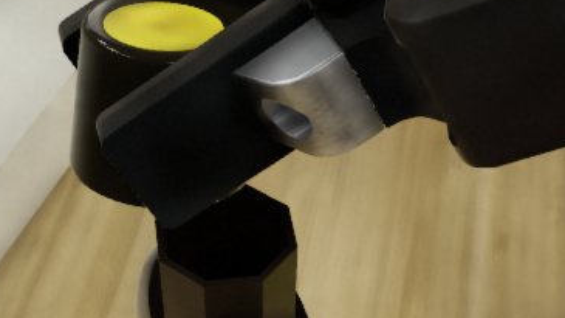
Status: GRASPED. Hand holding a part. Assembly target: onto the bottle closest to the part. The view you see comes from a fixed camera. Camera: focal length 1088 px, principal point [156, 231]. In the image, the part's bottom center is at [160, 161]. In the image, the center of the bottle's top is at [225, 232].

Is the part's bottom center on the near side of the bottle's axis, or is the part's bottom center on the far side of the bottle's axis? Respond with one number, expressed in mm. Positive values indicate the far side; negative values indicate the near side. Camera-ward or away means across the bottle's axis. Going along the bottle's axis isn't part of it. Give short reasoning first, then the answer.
Bottom at [160, 161], bottle at [225, 232]
Gap along the axis ≈ 12.2 mm
Pushed straight on, it lands at [164, 210]
Its miss has a component of 26.2 px to the far side
Scale that way ≈ 3.95 px/mm
Offset = 26.2 / 3.95 = 6.6 mm
Answer: 6.6
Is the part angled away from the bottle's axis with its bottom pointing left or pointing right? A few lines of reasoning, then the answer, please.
Bottom at [160, 161]
20 mm back along its center line: [166, 56]
If it were straight, that would be at [152, 70]
The difference has a component of 14.7 px right
At about 6.1 px/mm, that's 14.7 / 6.1 = 2.4 mm
Its top leans asin(2.4 / 20) = 7° that way, so its bottom points left
Answer: left
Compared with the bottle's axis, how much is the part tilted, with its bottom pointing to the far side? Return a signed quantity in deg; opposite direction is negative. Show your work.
If it were straight, the part would be seen about 48° from end-on
It's seen about 60° from end-on
Its top leans 60 - 48 = 12° to the far side, so its bottom points to the near side
Answer: -12
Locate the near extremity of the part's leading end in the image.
[163, 210]
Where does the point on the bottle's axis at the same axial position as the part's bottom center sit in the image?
[223, 183]
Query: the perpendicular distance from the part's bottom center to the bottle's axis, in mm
12.6
